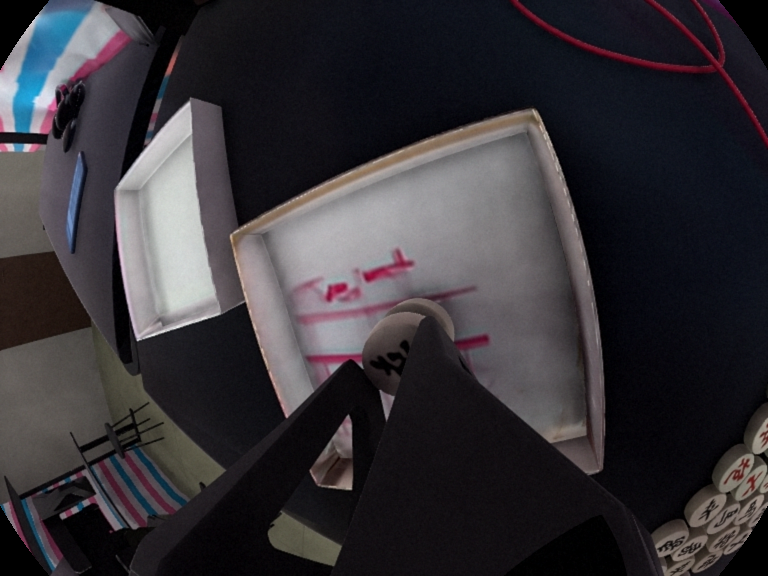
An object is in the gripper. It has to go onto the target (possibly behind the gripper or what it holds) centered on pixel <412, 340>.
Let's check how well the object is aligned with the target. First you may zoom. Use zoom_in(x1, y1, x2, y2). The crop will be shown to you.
zoom_in(350, 260, 500, 410)
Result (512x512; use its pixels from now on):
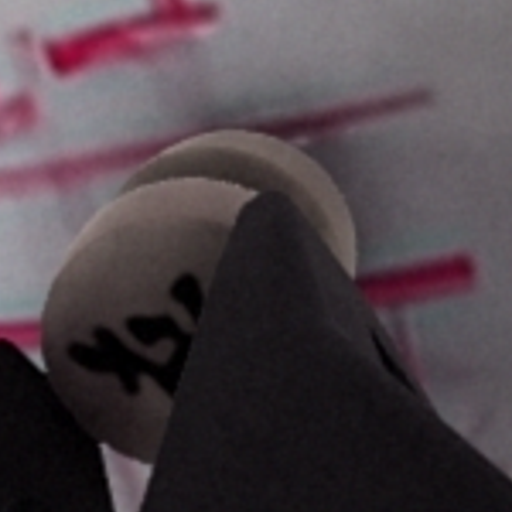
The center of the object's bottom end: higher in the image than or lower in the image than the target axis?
lower
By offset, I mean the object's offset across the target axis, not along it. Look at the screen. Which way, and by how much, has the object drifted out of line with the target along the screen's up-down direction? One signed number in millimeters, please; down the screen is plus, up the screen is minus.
+1 mm
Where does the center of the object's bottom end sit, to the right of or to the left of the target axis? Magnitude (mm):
0 mm
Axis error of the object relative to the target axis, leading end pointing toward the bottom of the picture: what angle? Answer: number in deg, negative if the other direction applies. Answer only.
-7
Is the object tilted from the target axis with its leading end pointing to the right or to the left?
left
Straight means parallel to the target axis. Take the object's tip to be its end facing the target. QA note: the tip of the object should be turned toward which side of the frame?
Right
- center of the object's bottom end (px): (196, 302)
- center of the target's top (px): (213, 274)
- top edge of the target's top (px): (216, 146)
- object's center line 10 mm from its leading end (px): (183, 353)
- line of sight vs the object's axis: 28 deg
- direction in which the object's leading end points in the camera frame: [0.18, -0.27, 0.95]
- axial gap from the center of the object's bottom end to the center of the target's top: 6 mm
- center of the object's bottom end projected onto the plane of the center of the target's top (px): (212, 284)
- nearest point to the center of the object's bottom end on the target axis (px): (197, 291)
